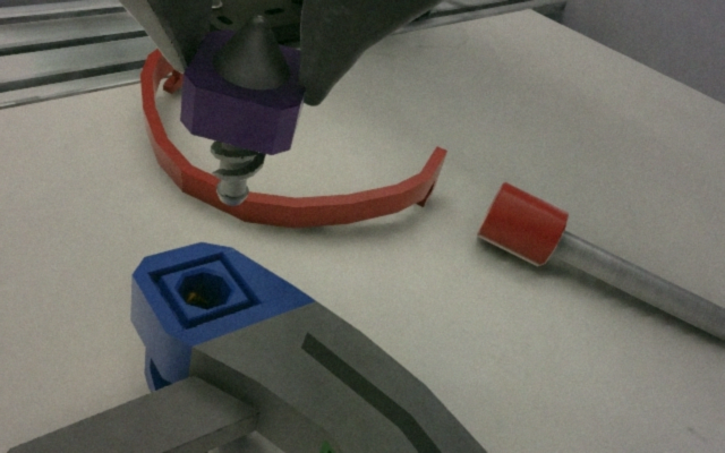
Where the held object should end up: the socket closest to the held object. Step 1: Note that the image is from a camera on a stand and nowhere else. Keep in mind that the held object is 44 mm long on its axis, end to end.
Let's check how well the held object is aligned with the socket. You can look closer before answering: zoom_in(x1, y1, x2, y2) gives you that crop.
zoom_in(50, 80, 350, 380)
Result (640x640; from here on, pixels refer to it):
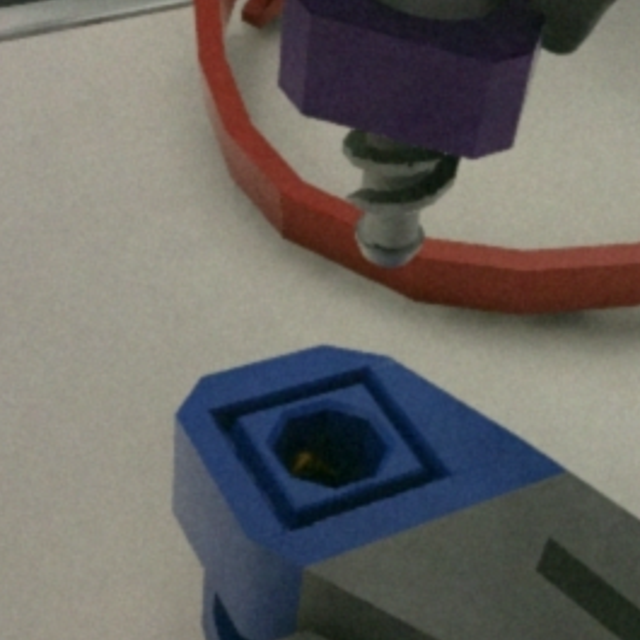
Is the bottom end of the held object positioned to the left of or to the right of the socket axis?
Right
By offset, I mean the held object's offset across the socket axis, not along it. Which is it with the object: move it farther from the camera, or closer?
Move it closer to the camera, 2.2 mm.
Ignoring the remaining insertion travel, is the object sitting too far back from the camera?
Yes.
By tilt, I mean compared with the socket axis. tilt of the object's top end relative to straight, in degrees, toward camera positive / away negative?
+7°
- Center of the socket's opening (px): x=331, y=442
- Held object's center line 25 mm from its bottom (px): x=417, y=56
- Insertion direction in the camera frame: [-0.24, 0.77, 0.59]
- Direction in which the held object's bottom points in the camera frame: [-0.25, 0.68, 0.69]
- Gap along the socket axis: 2.61 cm
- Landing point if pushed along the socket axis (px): x=361, y=431
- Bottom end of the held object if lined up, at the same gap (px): x=354, y=260
